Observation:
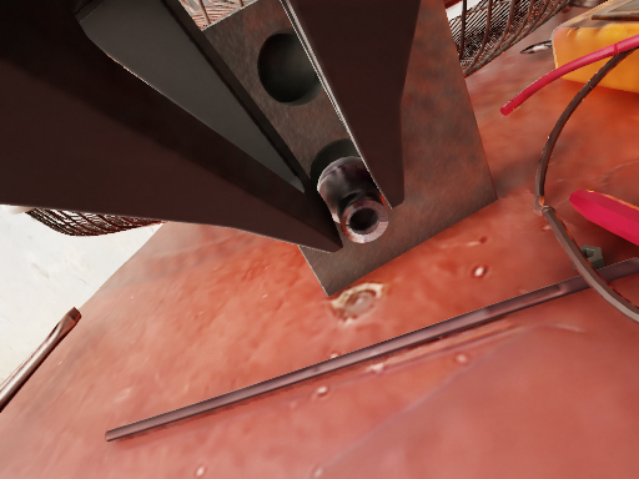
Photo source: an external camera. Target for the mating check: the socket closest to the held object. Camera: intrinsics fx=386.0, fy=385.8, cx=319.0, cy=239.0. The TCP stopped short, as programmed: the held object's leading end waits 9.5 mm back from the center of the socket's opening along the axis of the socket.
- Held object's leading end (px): x=347, y=184
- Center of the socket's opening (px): x=342, y=171
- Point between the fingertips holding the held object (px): x=359, y=210
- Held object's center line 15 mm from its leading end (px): x=356, y=205
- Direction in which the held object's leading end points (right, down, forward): [-0.06, -0.45, 0.89]
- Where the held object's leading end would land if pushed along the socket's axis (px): x=337, y=176
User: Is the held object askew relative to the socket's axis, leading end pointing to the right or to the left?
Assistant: Right
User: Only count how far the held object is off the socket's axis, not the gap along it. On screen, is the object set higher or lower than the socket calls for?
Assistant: lower
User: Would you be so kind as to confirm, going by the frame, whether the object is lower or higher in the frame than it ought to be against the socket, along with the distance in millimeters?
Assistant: Lower, 1 mm
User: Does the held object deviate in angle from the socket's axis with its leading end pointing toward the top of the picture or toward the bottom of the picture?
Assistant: Up
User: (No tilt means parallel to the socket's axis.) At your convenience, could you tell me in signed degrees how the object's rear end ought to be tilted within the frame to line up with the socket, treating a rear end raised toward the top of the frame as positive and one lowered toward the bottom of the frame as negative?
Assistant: +4.2°
